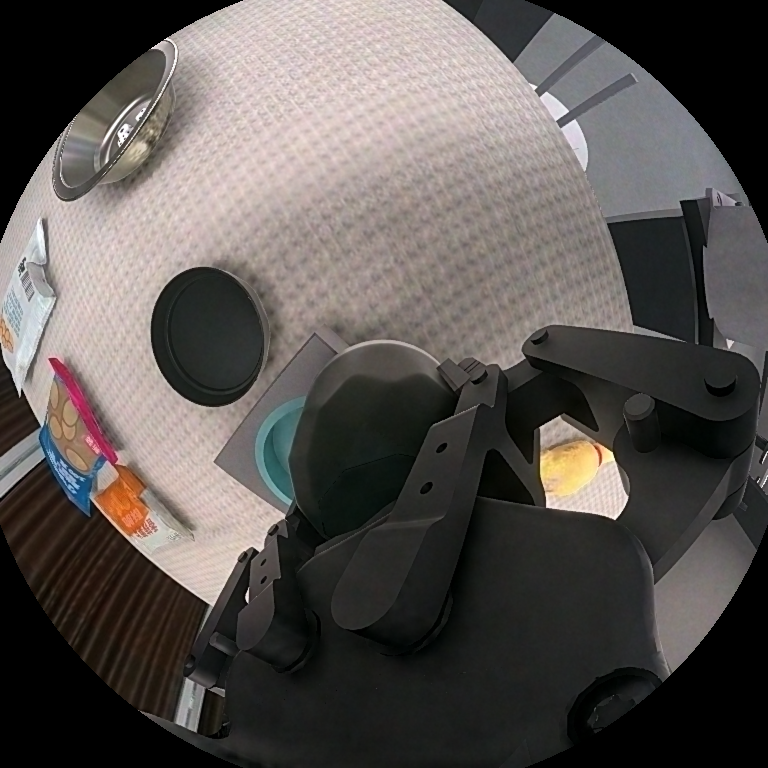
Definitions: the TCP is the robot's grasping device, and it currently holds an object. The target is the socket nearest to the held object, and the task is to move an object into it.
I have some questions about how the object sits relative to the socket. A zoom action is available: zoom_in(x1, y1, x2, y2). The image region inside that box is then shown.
zoom_in(170, 210, 590, 630)
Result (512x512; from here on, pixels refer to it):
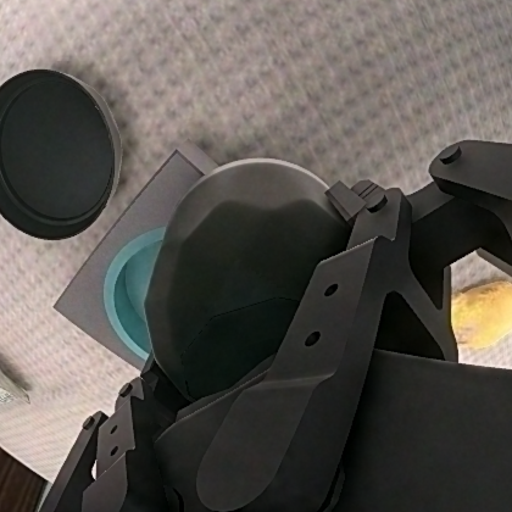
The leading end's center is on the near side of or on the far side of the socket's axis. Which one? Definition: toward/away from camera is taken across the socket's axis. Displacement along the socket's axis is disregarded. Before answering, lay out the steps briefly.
Leading end at (259, 251), socket at (193, 312)
Gap along the axis ≈ 3.8 mm
Pushed straight in, it lands at (259, 247)
Its miss has a component of 71.9 px to the near side
Scale that way ≈ 1.93 px/mm
Offset = 71.9 / 1.93 = 37.3 mm
So: near side
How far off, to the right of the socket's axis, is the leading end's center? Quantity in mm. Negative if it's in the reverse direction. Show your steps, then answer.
Leading end at (259, 251), socket at (193, 312)
Gap along the axis ≈ 3.8 mm
Pushed straight in, it lands at (259, 247)
Its miss has a component of 58.9 px right
Scale that way ≈ 2.29 px/mm
Offset = 58.9 / 2.29 = 25.7 mm
So: 25.7
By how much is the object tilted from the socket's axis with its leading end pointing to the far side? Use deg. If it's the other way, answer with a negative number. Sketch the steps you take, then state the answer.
If it were straight, the object would be seen about 27° from end-on
It's seen about 28° from end-on
Its rear end leans 28 - 27 = 1° to the far side, so its leading end points to the near side
So: -1
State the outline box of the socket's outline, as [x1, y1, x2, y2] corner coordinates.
[113, 236, 277, 370]
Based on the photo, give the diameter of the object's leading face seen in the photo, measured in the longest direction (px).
185
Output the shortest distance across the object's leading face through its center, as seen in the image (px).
165
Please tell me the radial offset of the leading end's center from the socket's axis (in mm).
45.3
